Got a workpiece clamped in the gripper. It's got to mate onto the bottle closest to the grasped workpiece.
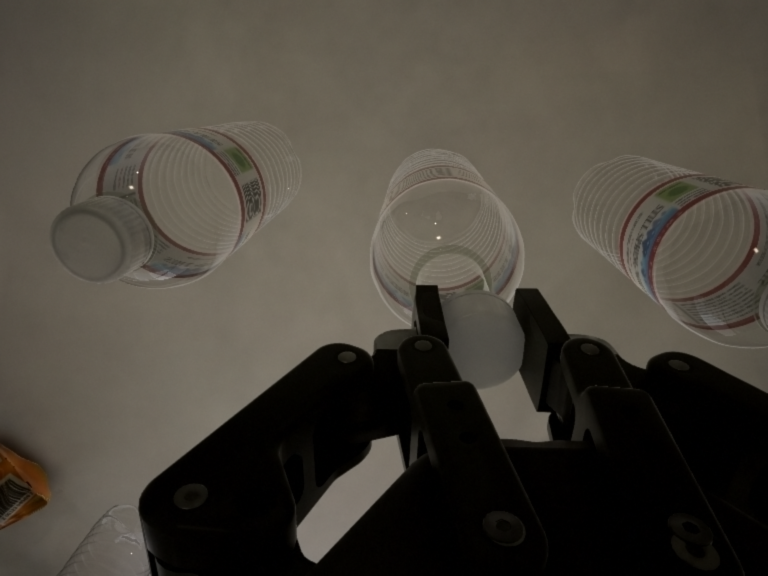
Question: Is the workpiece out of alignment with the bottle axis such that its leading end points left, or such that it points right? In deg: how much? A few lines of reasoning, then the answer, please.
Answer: Leading end at (472, 329)
10 mm back along its center line: (478, 344)
If it were straight, that would be at (476, 343)
The difference has a component of 1.4 px right
At about 3.32 px/mm, that's 1.4 / 3.32 = 0.4 mm
Its tail end leans asin(0.4 / 10) = 2° that way, so its leading end points left
Final answer: 2° left
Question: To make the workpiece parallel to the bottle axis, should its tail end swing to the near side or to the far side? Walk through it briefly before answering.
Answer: Leading end at (472, 329)
10 mm back along its center line: (478, 344)
If it were straight, that would be at (476, 343)
The difference has a component of 1.8 px to the far side
At about 2.95 px/mm, that's 1.8 / 2.95 = 0.6 mm
Its tail end leans asin(0.6 / 10) = 3° that way, so its leading end points to the near side
Final answer: near side
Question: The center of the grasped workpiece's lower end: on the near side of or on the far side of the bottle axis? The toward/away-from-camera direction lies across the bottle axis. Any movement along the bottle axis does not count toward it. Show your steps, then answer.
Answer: Leading end at (472, 329), bottle at (450, 286)
Gap along the axis ≈ 20.5 mm
Pushed straight on, it lands at (467, 305)
Its miss has a component of 22.5 px to the far side
Scale that way ≈ 2.61 px/mm
Offset = 22.5 / 2.61 = 8.6 mm
Final answer: far side
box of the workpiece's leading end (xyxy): [429, 290, 516, 366]
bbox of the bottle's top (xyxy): [408, 246, 492, 324]
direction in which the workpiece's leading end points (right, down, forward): [0.00, -0.39, 0.92]
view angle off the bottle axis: 20°
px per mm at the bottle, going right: 2.8
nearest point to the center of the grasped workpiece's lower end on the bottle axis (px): (454, 308)
